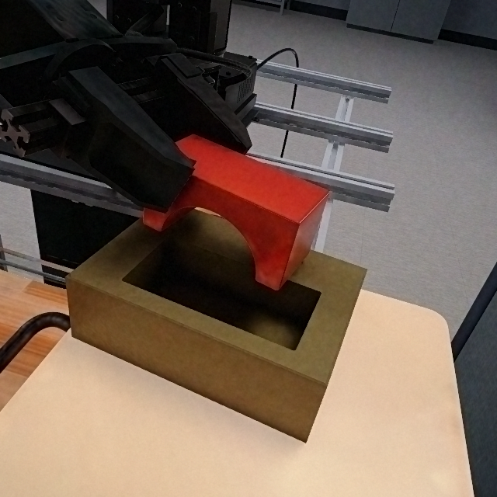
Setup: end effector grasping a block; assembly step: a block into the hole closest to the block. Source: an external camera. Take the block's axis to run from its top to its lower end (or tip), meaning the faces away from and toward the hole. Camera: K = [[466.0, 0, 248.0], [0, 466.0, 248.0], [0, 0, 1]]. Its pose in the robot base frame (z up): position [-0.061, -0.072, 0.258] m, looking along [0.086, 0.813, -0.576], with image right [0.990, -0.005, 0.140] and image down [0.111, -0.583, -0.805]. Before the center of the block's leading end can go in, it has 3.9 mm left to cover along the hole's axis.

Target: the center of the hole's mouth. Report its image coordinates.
(224, 286)
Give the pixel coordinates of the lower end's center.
(226, 239)
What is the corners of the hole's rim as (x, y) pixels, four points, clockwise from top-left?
(120, 280), (168, 235), (321, 292), (295, 351)
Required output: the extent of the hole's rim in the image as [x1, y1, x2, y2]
[120, 235, 321, 351]
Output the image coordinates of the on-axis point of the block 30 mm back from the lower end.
(239, 172)
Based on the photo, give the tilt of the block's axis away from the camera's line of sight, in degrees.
54°
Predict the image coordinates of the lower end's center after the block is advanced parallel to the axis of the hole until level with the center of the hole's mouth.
(225, 247)
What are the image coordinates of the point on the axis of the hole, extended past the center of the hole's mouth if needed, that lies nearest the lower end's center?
(225, 278)
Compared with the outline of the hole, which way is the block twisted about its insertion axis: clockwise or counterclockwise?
It's twisted clockwise.
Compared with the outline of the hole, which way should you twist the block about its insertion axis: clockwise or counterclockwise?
Twist it counterclockwise.
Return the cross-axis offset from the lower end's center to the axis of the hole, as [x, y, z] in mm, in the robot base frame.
[0.6, -23.8, 0.0]
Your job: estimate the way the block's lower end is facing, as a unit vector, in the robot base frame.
[-0.04, 0.02, -1.00]
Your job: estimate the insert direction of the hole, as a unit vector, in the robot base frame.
[0.00, 0.00, -1.00]
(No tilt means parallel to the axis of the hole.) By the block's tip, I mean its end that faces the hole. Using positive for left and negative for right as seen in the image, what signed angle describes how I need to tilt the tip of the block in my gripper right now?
-2°
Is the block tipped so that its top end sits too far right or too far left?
right
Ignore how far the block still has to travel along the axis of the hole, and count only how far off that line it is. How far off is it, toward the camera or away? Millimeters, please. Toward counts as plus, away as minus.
-24 mm
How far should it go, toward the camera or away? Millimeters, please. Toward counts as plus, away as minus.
+24 mm
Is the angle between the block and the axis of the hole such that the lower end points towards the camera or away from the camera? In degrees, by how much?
Away, 1°
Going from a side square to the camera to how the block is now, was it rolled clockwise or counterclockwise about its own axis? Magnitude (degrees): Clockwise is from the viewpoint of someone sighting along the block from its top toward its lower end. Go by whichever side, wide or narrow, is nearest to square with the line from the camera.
Clockwise, 25°
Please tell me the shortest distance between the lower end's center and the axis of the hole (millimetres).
24 mm
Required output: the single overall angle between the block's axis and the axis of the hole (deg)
3°
